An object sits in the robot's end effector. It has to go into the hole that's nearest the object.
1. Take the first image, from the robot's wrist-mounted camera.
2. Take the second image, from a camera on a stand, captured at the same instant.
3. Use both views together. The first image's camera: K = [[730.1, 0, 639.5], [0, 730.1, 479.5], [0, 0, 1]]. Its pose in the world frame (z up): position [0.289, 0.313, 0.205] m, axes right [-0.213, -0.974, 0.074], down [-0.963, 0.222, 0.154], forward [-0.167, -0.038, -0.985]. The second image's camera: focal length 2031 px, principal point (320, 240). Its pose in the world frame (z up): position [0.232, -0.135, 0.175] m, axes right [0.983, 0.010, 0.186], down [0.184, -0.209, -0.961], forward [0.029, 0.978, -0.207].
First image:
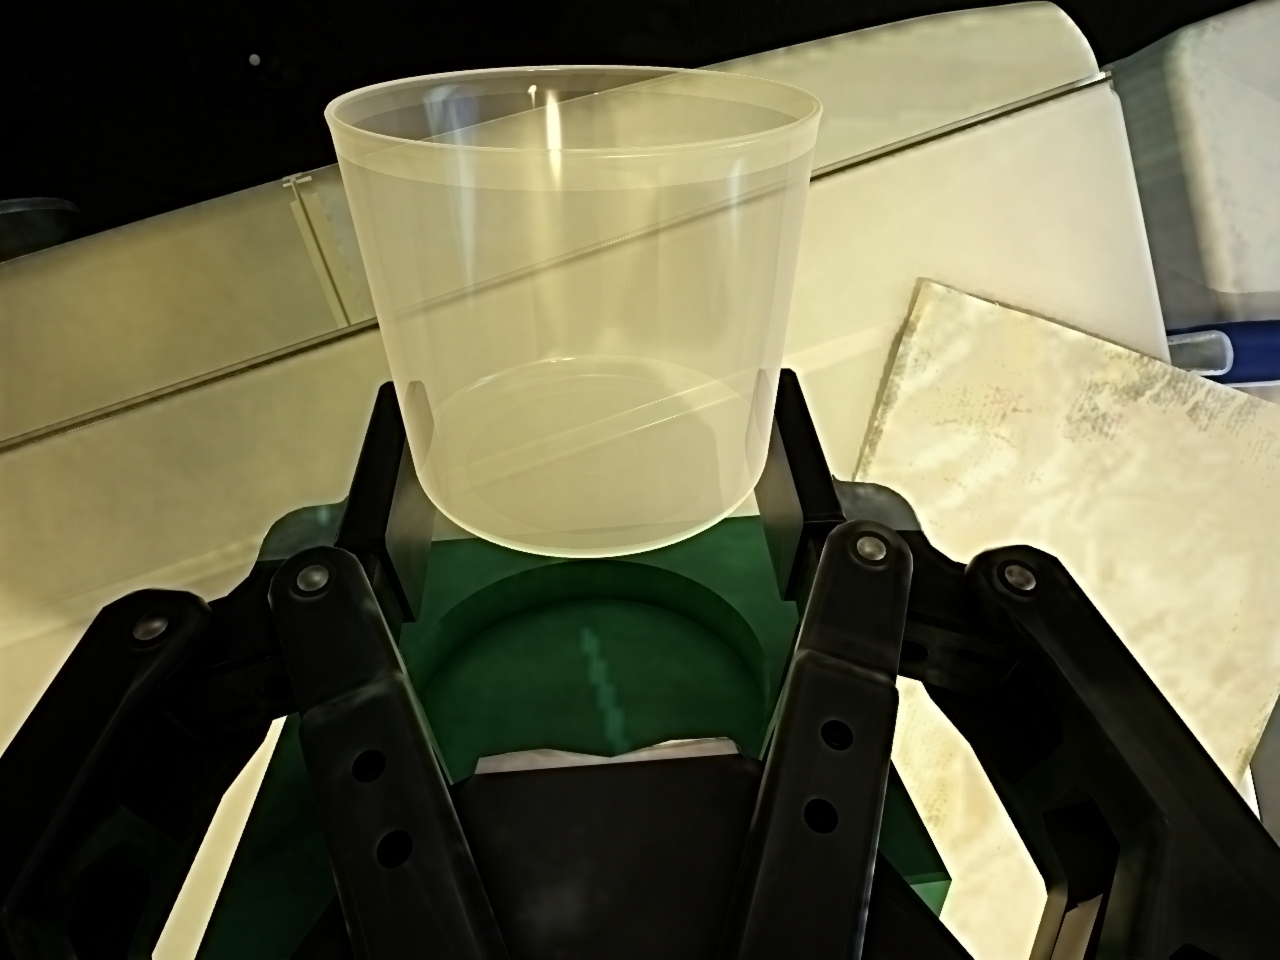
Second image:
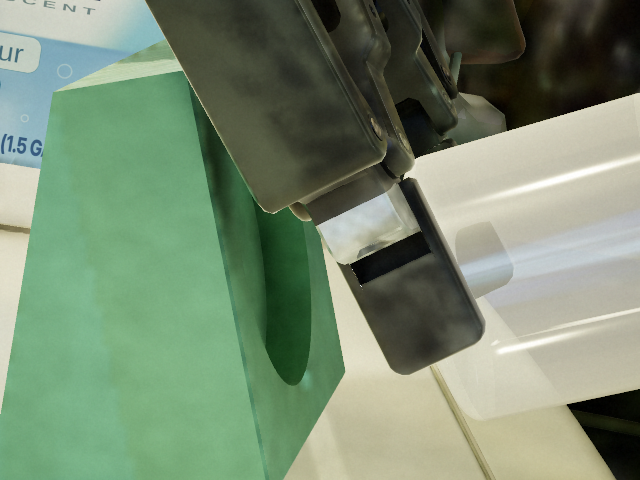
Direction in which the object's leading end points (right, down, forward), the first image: [0.00, 0.81, 0.59]
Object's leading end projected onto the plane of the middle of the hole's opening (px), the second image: (284, 313)
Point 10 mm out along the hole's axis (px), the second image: (316, 234)
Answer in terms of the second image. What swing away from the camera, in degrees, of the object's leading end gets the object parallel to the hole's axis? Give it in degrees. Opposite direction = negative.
-1
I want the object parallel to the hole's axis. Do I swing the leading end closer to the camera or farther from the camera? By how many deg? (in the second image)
Closer, 1°
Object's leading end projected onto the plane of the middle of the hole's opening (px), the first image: (601, 608)
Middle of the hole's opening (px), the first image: (586, 667)
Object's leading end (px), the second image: (438, 292)
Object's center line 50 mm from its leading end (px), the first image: (580, 157)
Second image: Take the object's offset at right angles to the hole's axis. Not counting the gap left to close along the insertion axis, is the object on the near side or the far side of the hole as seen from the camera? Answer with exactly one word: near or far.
near
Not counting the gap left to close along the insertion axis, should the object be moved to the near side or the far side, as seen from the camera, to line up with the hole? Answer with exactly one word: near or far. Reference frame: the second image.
far
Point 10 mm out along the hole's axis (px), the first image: (583, 626)
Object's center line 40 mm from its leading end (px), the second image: (610, 249)
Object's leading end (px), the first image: (593, 452)
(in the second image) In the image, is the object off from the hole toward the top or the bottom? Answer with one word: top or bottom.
bottom
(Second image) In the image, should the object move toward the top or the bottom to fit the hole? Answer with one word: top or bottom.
top
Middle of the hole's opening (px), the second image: (274, 240)
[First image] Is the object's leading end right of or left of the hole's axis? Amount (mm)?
Right, 3.7 mm
